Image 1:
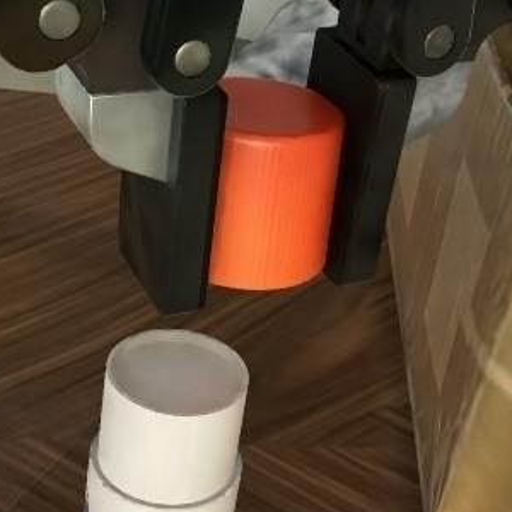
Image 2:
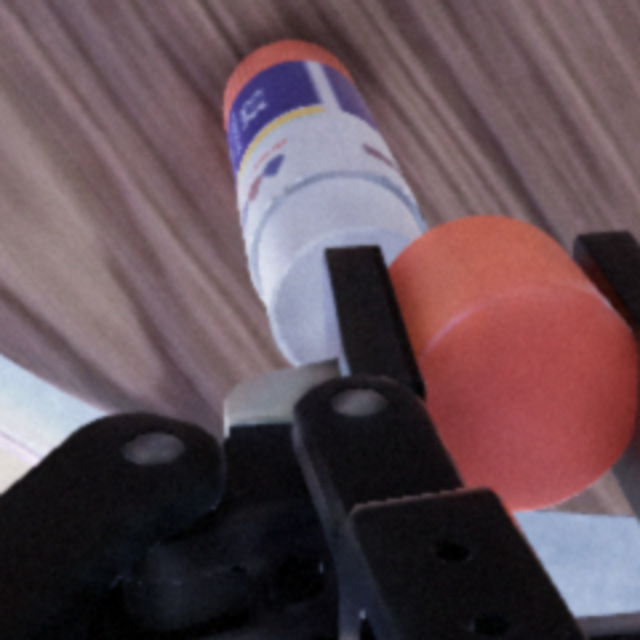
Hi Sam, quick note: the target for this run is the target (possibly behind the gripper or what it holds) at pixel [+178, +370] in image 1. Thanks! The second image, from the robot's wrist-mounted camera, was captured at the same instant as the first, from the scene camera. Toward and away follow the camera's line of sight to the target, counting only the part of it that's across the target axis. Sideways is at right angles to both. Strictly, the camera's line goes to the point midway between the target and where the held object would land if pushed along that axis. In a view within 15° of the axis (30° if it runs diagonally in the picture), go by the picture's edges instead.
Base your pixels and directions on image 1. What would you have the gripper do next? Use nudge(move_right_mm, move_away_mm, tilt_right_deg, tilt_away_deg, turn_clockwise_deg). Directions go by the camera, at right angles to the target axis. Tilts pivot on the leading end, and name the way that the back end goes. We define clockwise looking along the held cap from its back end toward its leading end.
nudge(-8.0, -10.8, 3, -4, 0)
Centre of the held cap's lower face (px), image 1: (244, 250)
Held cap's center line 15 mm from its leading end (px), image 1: (254, 167)
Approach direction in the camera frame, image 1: [-0.17, 0.81, 0.57]
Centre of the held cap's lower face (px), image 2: (478, 320)
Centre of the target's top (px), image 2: (358, 308)
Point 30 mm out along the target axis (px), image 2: (394, 416)
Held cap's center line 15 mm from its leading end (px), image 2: (506, 367)
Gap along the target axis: 18.5 mm
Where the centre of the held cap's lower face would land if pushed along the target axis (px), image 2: (448, 262)
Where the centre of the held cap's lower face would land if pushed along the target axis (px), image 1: (230, 340)
